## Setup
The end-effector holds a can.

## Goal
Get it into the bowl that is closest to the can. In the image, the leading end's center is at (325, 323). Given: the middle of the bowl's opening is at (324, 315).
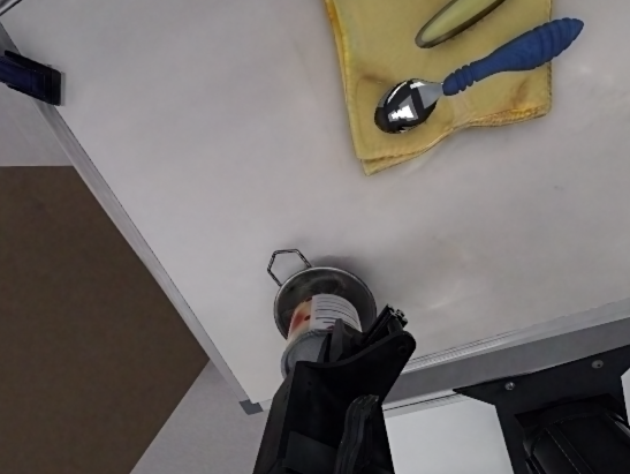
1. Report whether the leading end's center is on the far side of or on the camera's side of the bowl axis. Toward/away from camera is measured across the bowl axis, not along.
far side
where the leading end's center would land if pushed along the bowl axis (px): (325, 319)
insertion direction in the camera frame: [0.06, -0.35, 0.94]
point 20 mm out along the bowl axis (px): (323, 327)
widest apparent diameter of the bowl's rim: 95 px
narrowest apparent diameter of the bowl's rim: 83 px
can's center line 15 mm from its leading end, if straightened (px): (324, 333)
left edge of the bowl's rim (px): (277, 309)
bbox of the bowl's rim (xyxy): [277, 270, 372, 354]
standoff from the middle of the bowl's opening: 6.4 mm
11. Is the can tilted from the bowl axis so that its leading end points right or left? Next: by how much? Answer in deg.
left, 4.0°
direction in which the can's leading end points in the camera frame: [-0.01, -0.38, 0.93]
